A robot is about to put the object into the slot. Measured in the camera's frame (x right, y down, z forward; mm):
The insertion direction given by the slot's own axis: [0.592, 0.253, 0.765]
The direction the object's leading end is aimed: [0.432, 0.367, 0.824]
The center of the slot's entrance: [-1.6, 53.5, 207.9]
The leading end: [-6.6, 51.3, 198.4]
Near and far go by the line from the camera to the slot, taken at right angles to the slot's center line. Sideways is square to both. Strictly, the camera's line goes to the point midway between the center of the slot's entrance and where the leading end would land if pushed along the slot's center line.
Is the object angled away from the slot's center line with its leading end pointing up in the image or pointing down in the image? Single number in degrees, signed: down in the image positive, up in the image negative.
6
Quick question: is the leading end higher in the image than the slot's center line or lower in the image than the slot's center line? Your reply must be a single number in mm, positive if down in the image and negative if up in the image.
0.6
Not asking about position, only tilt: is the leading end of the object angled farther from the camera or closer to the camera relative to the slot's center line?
Farther
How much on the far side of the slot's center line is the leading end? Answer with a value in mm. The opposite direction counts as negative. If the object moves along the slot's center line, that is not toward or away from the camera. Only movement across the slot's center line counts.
-1.9
